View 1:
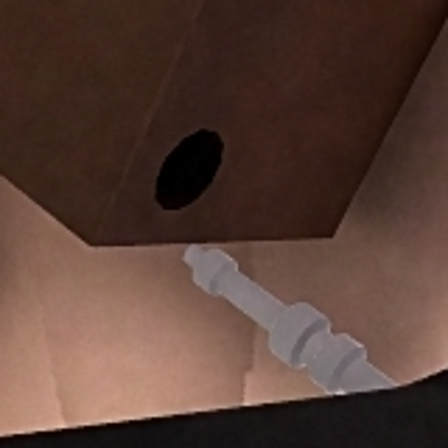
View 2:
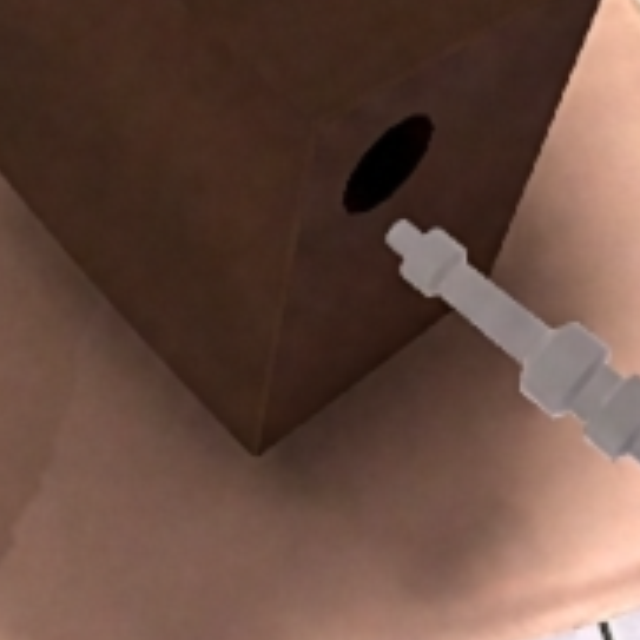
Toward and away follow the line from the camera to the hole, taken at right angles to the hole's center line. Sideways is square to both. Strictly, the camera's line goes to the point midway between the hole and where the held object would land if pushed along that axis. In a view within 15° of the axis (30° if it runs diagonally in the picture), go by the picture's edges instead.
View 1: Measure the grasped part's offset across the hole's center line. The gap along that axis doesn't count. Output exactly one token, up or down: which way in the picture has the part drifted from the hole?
down

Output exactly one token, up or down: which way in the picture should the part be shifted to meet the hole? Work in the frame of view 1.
up

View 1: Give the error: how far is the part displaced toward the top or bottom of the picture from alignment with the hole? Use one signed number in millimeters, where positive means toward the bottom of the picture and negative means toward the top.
+7.0 mm
